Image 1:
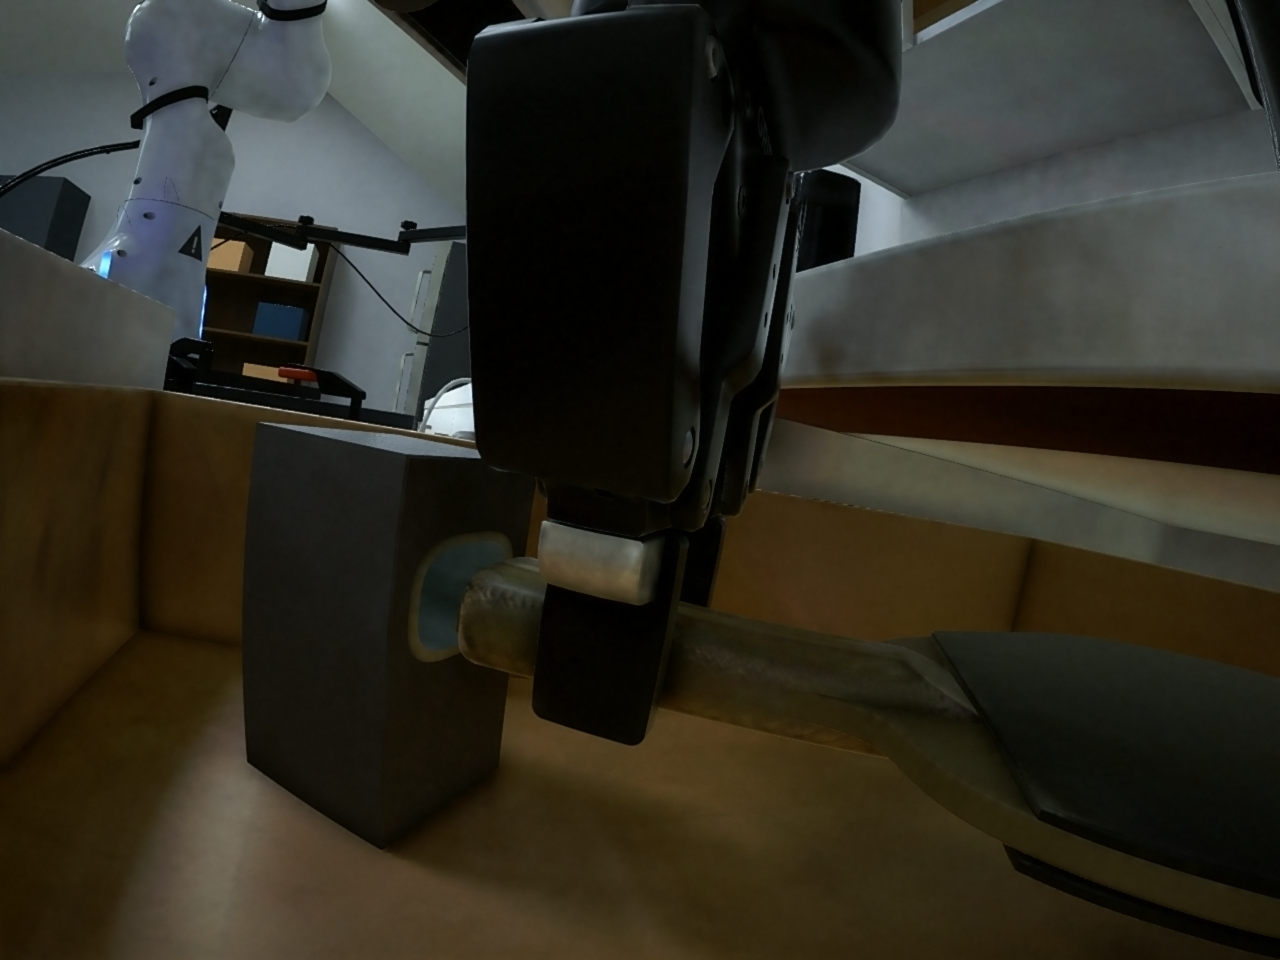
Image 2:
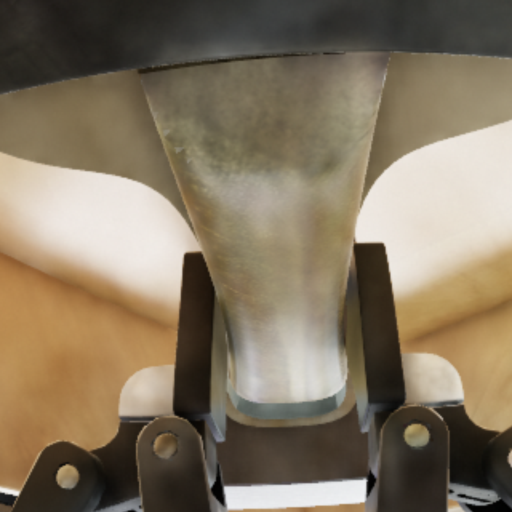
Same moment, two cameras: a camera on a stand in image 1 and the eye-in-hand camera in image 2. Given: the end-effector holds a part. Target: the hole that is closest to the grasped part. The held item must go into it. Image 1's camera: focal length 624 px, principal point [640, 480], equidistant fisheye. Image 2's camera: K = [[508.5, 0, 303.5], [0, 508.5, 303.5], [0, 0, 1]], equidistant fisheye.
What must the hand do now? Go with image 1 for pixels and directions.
It's lined up and straight, so push it straight in.
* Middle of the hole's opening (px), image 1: [466, 594]
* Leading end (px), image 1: [495, 604]
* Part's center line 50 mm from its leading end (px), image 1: [715, 663]
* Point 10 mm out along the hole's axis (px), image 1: [503, 605]
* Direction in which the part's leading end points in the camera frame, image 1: [-0.94, -0.17, 0.30]
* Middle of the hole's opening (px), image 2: [286, 379]
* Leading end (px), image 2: [286, 368]
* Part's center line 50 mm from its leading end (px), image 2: [280, 268]
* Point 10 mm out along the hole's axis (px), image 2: [285, 366]
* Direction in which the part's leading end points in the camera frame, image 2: [-0.01, 0.50, 0.87]
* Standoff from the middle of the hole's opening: 8 mm
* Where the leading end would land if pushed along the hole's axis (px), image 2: [286, 378]
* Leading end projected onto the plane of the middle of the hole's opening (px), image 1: [466, 595]

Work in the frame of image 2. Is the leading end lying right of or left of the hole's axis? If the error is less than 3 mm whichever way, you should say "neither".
neither
